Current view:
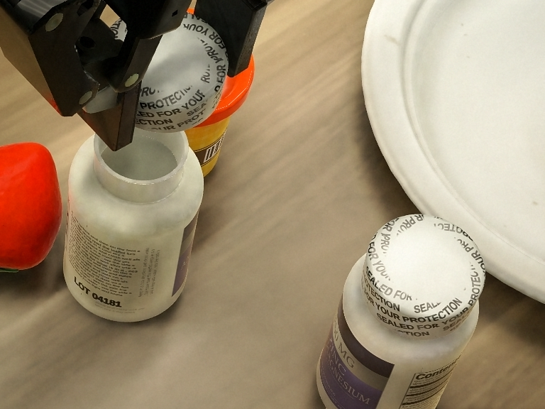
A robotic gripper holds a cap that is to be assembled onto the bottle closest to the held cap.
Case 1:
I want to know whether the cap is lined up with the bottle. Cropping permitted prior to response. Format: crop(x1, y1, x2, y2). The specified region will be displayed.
crop(40, 10, 310, 280)
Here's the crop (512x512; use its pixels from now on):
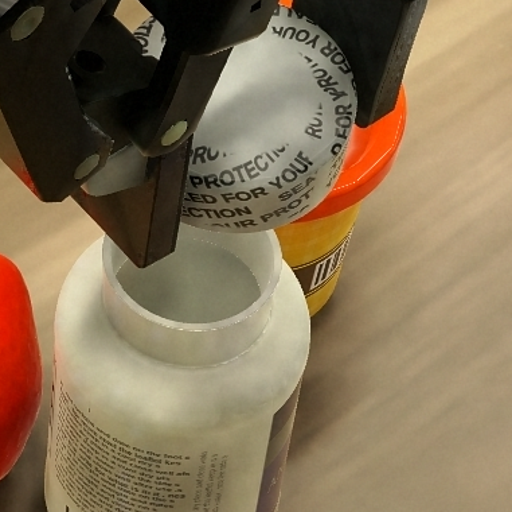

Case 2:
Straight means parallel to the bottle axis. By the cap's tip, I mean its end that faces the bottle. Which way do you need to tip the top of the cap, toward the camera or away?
away

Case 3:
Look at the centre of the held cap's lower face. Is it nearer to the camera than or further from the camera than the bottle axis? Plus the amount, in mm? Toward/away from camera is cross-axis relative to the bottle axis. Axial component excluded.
2 mm further

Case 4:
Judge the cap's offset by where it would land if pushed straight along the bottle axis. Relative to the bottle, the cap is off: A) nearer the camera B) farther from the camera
B
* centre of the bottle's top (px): (192, 255)
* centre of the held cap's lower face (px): (230, 143)
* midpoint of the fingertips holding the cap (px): (227, 159)
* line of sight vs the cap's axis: 36°
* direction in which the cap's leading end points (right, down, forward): [-0.14, 0.52, 0.84]

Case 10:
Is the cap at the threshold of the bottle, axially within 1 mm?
no
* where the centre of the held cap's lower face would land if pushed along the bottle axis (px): (214, 251)
